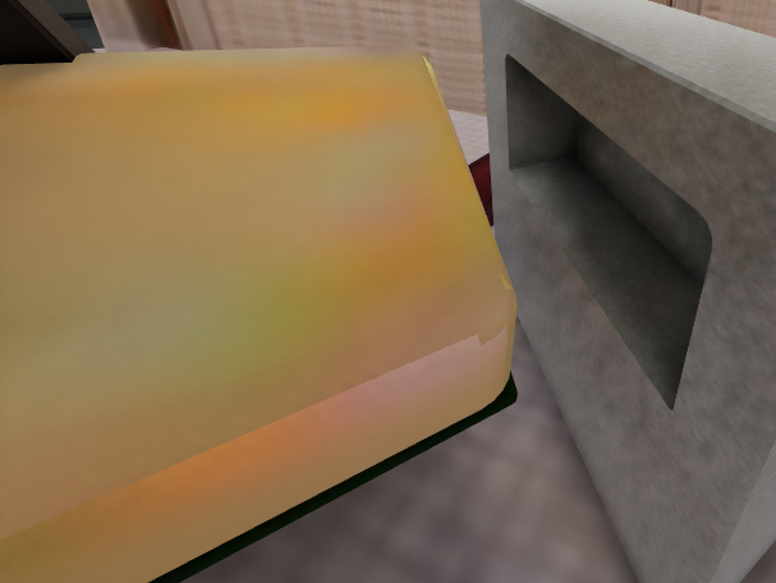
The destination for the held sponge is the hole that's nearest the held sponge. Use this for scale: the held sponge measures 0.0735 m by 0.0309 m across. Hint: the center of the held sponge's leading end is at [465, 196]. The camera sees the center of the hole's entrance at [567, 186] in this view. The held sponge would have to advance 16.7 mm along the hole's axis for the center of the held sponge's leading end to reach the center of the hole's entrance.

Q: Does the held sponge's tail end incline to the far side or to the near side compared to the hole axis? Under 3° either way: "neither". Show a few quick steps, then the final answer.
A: Leading end at [465, 196]
50 mm back along its center line: [65, 287]
If it were straight, that would be at [61, 286]
The difference has a component of 3.7 px to the far side
At about 5.25 px/mm, that's 3.7 / 5.25 = 0.7 mm
Its tail end leans asin(0.7 / 50) = 1° that way, so its leading end points to the near side
Answer: neither
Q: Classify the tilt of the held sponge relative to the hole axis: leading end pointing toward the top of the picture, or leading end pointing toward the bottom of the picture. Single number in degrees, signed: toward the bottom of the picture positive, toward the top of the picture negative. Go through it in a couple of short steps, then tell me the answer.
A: Leading end at [465, 196]
50 mm back along its center line: [65, 287]
If it were straight, that would be at [61, 286]
The difference has a component of 1.3 px toward the bottom of the picture
At about 7.44 px/mm, that's 1.3 / 7.44 = 0.2 mm
Its tail end leans asin(0.2 / 50) = 0° that way
Answer: 0
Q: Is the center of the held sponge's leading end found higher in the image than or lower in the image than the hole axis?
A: Higher
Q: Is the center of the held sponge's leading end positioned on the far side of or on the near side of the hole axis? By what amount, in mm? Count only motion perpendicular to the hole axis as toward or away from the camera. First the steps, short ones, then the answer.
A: Leading end at [465, 196], hole at [567, 186]
Gap along the axis ≈ 16.7 mm
Pushed straight in, it lands at [543, 178]
Its miss has a component of 21.7 px to the far side
Scale that way ≈ 1.6 px/mm
Offset = 21.7 / 1.6 = 13.6 mm
Answer: Far side, 13.6 mm
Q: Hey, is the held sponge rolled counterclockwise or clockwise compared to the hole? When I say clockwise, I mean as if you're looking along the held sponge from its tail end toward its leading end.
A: Clockwise
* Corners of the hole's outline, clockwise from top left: [504, 50], [717, 227], [672, 413], [509, 170]
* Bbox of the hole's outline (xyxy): [504, 50, 717, 413]
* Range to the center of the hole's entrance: 8.2 cm
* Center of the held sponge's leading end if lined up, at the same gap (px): [479, 208]
